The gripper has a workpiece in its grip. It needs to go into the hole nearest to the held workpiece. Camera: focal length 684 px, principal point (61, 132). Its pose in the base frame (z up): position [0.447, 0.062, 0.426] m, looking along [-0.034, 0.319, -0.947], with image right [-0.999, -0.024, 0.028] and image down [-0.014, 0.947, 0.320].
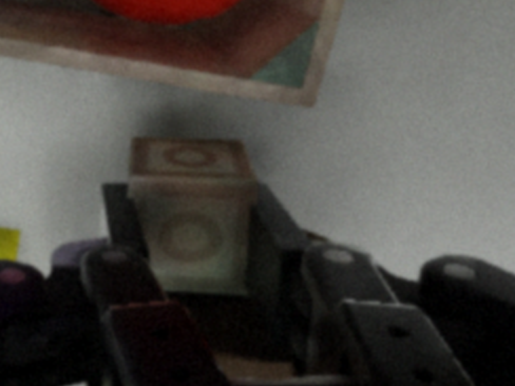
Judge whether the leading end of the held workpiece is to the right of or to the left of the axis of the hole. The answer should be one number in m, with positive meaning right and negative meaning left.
-0.014

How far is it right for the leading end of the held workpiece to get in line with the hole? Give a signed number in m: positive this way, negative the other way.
0.014

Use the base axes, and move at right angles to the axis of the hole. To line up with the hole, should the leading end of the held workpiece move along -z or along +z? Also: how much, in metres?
+z, 0.001 m

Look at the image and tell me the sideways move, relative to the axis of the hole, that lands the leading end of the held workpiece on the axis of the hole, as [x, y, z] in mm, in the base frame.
[-14.5, -0.4, 1.5]

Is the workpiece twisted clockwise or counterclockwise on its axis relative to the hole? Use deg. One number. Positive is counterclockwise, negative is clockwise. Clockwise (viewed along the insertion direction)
-7

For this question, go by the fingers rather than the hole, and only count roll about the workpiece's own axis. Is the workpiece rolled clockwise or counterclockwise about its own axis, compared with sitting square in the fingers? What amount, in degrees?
Clockwise, 7°

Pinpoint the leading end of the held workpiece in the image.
(183, 263)

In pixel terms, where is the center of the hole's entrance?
(241, 273)

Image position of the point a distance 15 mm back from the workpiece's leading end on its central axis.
(186, 209)

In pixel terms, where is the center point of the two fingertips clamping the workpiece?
(180, 219)

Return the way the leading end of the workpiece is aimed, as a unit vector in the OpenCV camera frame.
[0.01, 0.95, 0.32]

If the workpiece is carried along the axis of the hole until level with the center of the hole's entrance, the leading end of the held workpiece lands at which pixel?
(183, 271)
